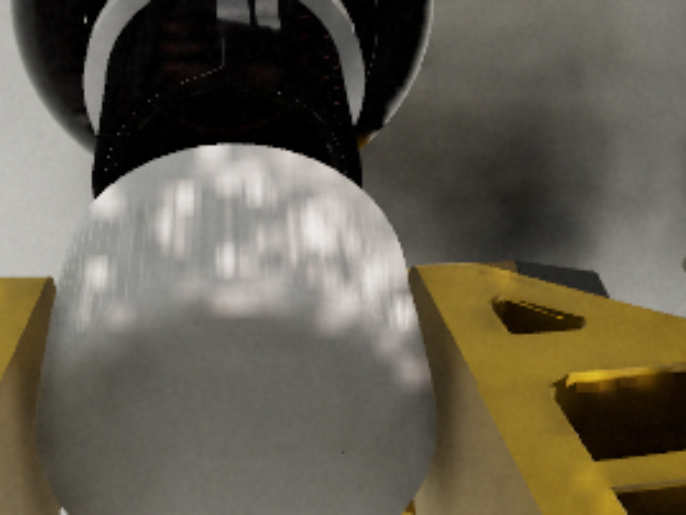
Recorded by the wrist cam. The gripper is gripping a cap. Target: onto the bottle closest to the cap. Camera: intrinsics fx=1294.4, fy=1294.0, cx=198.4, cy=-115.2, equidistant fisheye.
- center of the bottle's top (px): (227, 185)
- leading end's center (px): (232, 295)
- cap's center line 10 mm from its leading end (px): (234, 371)
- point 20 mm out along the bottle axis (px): (231, 330)
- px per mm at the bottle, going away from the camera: 9.8
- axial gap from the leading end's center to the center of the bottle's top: 12.1 mm
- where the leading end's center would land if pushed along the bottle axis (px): (229, 211)
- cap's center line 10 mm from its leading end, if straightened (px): (235, 377)

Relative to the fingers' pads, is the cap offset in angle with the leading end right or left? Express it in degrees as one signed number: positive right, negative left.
0

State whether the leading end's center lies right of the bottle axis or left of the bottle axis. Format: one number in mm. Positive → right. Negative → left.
0.2

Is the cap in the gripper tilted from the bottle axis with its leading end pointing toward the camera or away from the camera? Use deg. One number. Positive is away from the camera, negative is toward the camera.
3

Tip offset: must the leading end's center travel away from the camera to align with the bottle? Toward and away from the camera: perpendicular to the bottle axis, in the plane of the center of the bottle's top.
no
